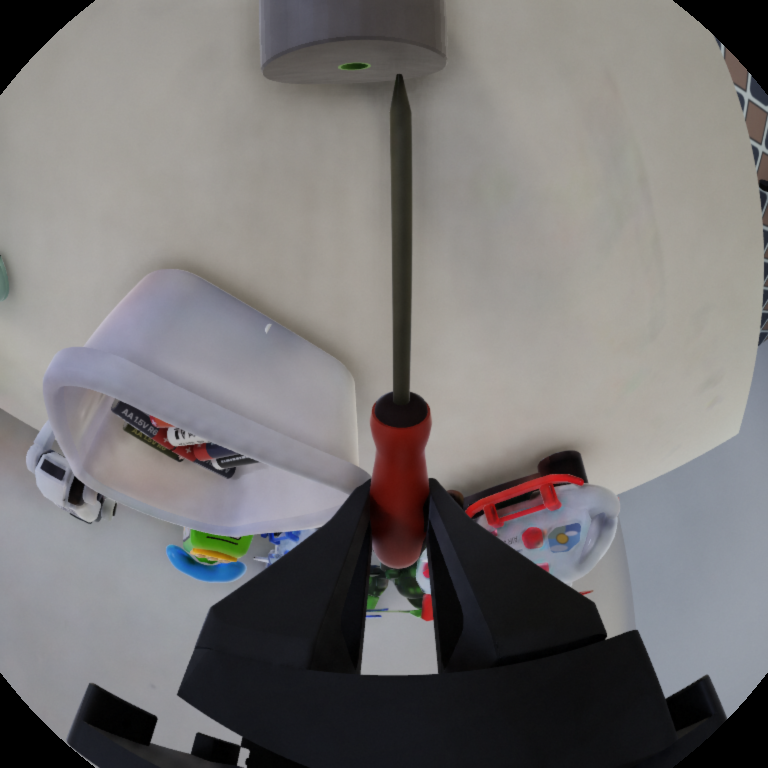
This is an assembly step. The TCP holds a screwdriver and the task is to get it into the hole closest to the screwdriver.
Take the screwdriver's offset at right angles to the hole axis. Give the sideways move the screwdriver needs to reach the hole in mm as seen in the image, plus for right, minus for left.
-7.9 mm

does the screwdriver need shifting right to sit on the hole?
no

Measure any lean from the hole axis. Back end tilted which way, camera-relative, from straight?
Toward the camera.

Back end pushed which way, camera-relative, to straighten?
Away from the camera.

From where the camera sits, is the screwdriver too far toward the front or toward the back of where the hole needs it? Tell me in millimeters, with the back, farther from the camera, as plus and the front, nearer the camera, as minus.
-2.4 mm
